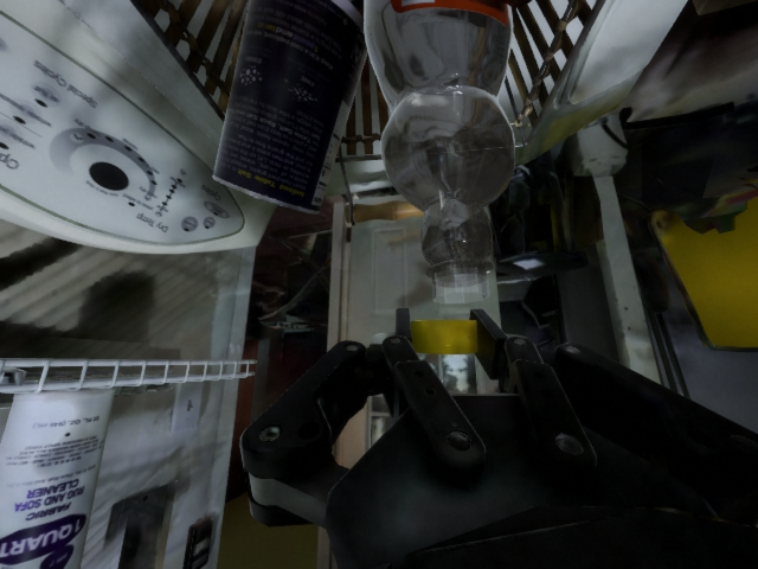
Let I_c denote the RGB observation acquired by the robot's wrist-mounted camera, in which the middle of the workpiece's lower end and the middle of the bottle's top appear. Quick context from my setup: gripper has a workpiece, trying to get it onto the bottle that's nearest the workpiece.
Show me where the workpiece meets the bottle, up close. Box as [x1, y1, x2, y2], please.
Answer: [340, 230, 520, 410]
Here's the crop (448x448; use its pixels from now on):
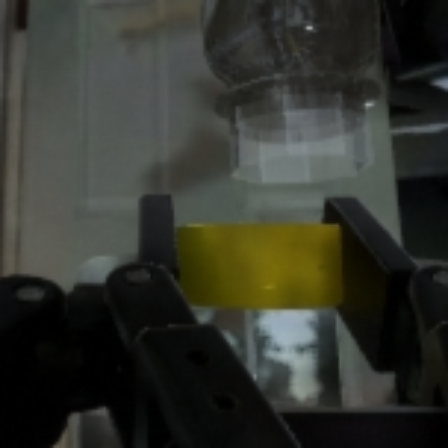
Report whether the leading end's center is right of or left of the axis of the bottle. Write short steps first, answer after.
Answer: Leading end at [255, 226], bottle at [300, 171]
Gap along the axis ≈ 10.7 mm
Pushed straight on, it lands at [253, 177]
Its miss has a component of 47.5 px left
Scale that way ≈ 4.81 px/mm
Offset = 47.5 / 4.81 = 9.9 mm
=> Left
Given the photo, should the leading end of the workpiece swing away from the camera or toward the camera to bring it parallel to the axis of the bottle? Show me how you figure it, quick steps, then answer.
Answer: If it were straight, the workpiece would be seen about 82° from end-on
It's seen about 88° from end-on
Its back end leans 88 - 82 = 6° away from the camera, so its leading end points toward the camera
=> Away
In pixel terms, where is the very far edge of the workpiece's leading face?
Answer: [258, 229]
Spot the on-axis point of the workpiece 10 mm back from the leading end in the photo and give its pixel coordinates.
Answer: [257, 274]
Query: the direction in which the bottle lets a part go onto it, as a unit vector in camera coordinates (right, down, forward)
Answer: [0.00, -0.96, 0.27]
